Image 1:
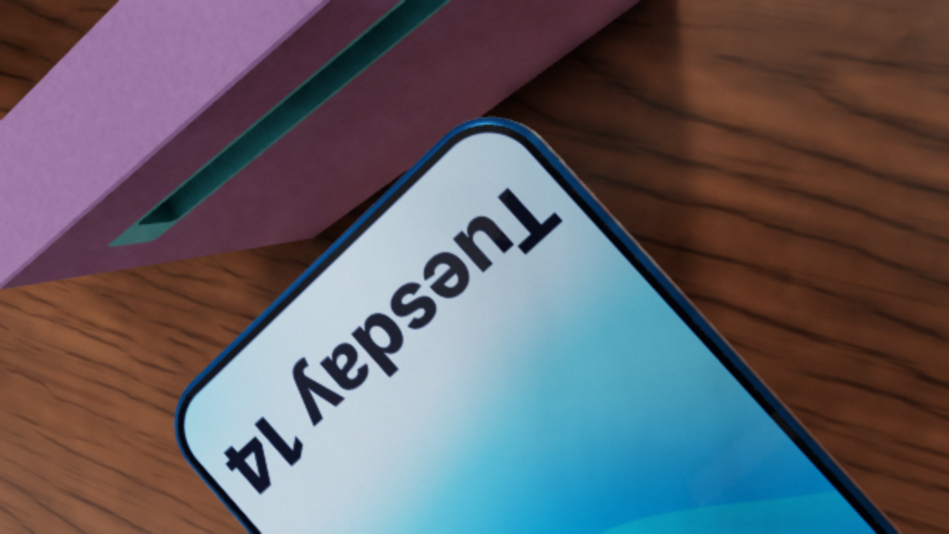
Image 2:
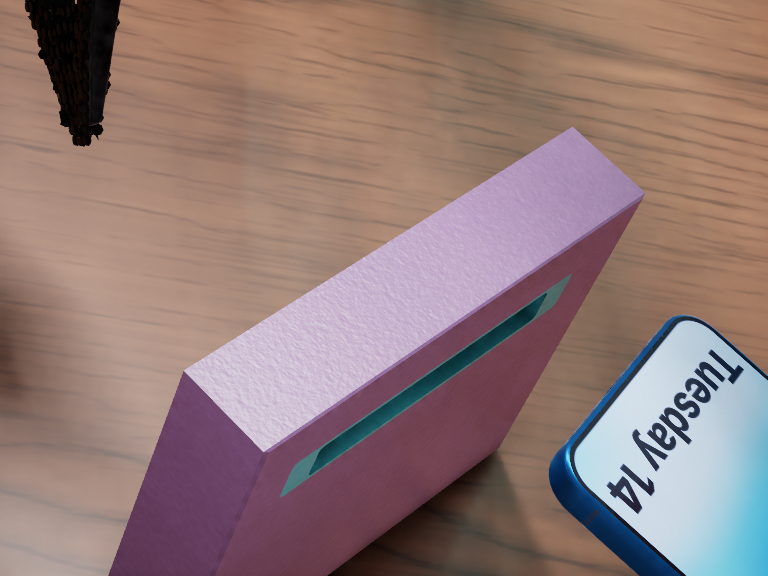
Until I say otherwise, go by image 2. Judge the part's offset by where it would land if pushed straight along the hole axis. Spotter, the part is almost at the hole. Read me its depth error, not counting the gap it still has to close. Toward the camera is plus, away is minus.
+16 mm
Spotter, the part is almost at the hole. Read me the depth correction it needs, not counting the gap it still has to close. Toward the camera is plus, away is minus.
-16 mm
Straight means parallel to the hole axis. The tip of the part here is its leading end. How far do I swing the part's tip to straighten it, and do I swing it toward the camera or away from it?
12°, away from the camera
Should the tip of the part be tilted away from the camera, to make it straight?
Yes
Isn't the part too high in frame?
Yes
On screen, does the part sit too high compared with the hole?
Yes
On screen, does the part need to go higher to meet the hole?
No
